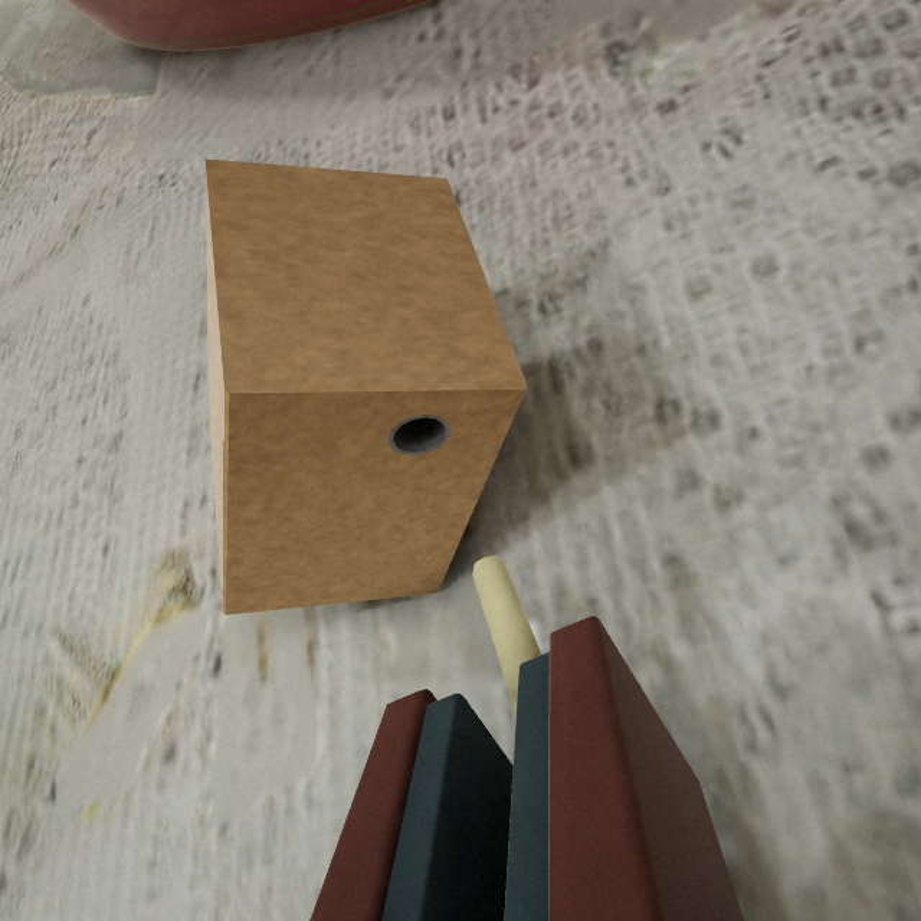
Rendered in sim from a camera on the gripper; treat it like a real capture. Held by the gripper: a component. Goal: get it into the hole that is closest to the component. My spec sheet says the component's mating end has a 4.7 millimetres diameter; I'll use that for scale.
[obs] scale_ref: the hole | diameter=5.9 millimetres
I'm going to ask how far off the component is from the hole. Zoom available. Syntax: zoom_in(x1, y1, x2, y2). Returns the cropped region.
zoom_in(220, 330, 640, 750)
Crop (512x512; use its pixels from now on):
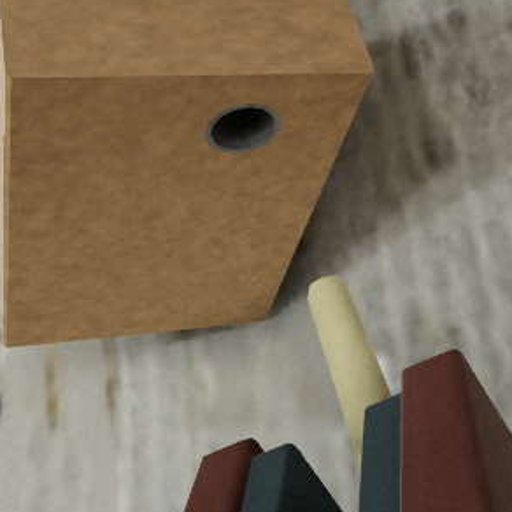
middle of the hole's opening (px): (243, 128)
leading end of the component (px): (323, 281)
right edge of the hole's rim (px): (274, 120)
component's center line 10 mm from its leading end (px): (365, 398)
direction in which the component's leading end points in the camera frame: [-0.32, -0.87, 0.37]
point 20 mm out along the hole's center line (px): (295, 327)
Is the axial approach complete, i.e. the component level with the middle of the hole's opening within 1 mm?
no
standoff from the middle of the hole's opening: 16 mm
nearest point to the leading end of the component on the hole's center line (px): (282, 278)
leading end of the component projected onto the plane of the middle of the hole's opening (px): (280, 135)
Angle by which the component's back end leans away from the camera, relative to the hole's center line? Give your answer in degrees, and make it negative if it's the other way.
13
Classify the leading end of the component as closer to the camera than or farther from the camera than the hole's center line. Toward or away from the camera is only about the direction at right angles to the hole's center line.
farther
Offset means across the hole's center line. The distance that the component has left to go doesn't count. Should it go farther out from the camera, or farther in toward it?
Farther in toward the camera, 2 mm.
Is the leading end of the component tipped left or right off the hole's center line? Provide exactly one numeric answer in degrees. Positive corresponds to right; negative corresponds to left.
-4
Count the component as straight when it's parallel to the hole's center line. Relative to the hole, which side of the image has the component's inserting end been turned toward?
Left
